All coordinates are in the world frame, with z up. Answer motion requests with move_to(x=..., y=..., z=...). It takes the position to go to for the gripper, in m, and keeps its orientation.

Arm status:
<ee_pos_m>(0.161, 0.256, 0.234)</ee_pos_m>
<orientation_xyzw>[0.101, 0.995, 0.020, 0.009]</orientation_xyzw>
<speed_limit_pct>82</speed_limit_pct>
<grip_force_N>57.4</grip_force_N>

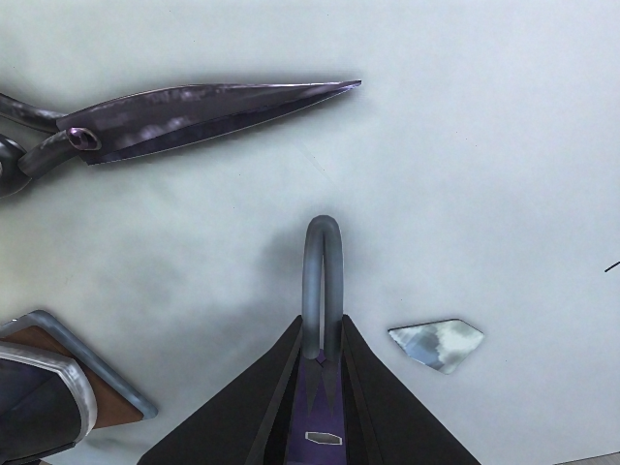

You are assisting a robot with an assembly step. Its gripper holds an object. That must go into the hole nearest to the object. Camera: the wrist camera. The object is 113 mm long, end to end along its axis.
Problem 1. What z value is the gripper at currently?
0.234 m
